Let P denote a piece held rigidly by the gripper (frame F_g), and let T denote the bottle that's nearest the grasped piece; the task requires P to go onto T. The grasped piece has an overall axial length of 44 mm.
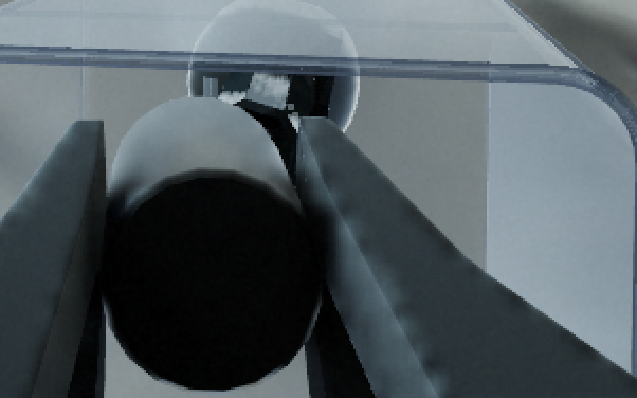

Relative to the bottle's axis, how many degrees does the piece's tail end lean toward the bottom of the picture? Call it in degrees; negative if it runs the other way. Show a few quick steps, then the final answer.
Leading end at (197, 181)
30 mm back along its center line: (205, 241)
If it were straight, that would be at (156, 270)
The difference has a component of 29.8 px toward the top of the picture
At about 10.5 px/mm, that's 29.8 / 10.5 = 2.8 mm
Its tail end leans asin(2.8 / 30) = 5° that way, so its leading end points toward the bottom of the picture
Final answer: -5
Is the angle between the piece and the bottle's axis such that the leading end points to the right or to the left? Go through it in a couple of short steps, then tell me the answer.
Leading end at (197, 181)
30 mm back along its center line: (205, 241)
If it were straight, that would be at (156, 270)
The difference has a component of 48.7 px to the right
At about 10.53 px/mm, that's 48.7 / 10.53 = 4.6 mm
Its tail end leans asin(4.6 / 30) = 9° that way, so its leading end points to the left
Final answer: left
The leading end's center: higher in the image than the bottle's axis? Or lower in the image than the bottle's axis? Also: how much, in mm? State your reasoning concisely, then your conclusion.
Leading end at (197, 181), bottle at (251, 152)
Gap along the axis ≈ 32.2 mm
Pushed straight on, it lands at (224, 120)
Its miss has a component of 31.0 px toward the top of the picture
Scale that way ≈ 6.69 px/mm
Offset = 31.0 / 6.69 = 4.6 mm
Final answer: higher, 4.6 mm
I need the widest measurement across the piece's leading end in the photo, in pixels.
173 px
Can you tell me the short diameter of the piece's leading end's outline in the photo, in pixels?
168 px
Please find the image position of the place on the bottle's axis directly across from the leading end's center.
(229, 220)
